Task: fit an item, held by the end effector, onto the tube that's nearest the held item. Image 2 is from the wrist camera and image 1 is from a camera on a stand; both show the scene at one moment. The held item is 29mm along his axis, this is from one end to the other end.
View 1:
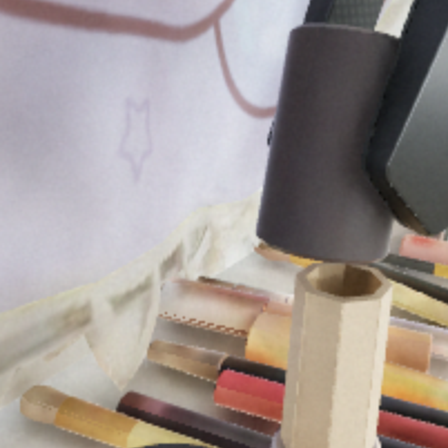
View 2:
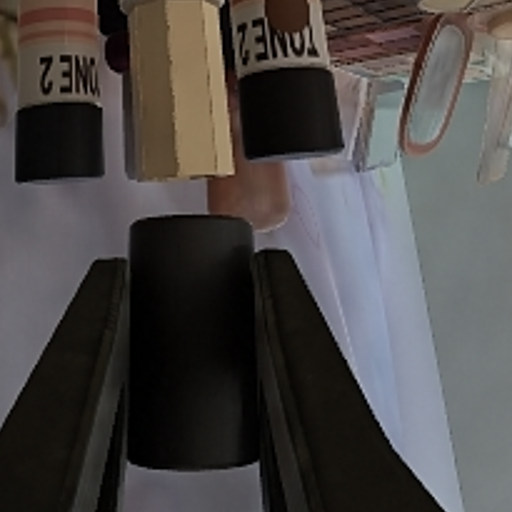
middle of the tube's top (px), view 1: [344, 279]
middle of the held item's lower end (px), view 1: [321, 245]
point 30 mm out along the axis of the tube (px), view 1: [366, 75]
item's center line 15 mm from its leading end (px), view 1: [339, 138]
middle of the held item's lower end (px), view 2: [191, 222]
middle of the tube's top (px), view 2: [185, 178]
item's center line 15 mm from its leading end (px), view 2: [192, 336]
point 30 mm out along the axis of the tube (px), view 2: [203, 417]
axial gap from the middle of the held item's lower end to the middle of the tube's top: 6.1 mm
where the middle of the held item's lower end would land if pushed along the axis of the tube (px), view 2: [187, 179]
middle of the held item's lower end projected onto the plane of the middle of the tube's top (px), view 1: [317, 287]
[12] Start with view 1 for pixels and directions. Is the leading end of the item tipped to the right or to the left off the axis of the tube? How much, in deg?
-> 3 deg left
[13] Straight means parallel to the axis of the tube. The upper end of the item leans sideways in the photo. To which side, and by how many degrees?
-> Right, 3°
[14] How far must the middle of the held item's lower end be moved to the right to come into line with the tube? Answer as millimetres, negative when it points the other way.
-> 3.8
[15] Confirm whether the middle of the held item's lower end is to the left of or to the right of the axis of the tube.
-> left
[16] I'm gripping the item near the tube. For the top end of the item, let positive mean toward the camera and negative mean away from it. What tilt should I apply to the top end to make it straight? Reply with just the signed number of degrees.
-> 8
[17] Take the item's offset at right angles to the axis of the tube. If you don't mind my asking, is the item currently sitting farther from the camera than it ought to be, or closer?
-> closer
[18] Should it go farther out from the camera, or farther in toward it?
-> Farther out from the camera, 3.4 mm.
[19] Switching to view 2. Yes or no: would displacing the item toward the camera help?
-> Yes
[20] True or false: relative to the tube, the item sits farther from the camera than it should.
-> True
